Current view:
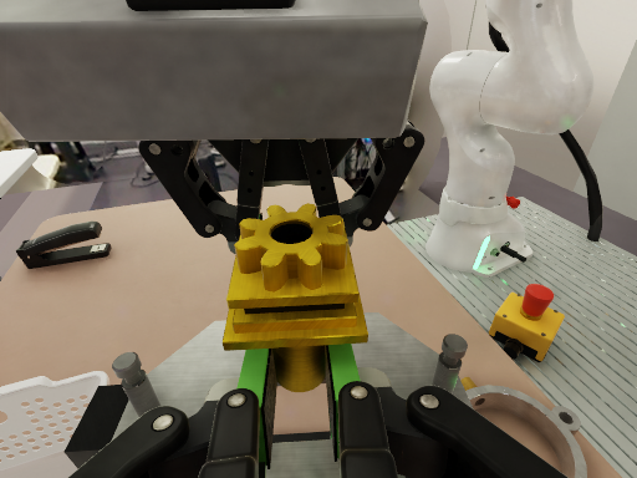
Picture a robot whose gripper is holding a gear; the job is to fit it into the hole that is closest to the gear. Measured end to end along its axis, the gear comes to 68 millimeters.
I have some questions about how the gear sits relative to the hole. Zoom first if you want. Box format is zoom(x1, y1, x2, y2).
zoom(160, 118, 520, 478)
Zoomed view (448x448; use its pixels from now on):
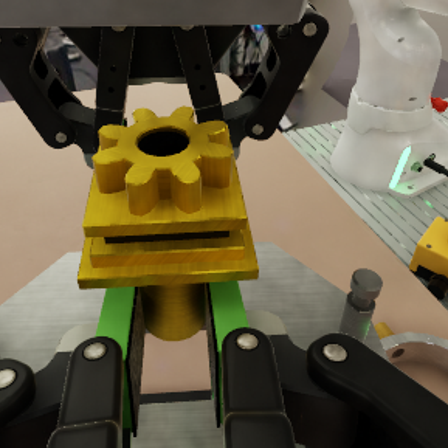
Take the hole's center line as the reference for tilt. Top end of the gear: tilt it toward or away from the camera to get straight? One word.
away
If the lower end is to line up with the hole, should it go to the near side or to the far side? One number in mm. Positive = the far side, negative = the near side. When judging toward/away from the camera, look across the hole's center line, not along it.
+6.6
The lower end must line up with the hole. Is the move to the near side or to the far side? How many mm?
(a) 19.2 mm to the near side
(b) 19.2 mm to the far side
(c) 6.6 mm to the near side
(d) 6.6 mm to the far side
d
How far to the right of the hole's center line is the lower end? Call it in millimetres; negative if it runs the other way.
+2.7
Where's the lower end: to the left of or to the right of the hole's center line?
right
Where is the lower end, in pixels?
(174, 310)
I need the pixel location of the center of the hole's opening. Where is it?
(170, 353)
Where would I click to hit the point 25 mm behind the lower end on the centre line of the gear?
(171, 260)
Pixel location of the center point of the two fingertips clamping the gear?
(173, 281)
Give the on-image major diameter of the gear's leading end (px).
67 px
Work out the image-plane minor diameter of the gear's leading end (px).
59 px
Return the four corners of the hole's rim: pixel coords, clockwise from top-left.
(126, 315), (213, 309), (222, 398), (118, 405)
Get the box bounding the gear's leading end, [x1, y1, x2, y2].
[141, 282, 208, 342]
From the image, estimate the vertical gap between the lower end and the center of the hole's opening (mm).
34.1 mm
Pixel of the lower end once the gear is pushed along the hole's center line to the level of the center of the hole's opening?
(179, 368)
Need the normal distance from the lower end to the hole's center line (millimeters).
7.1 mm
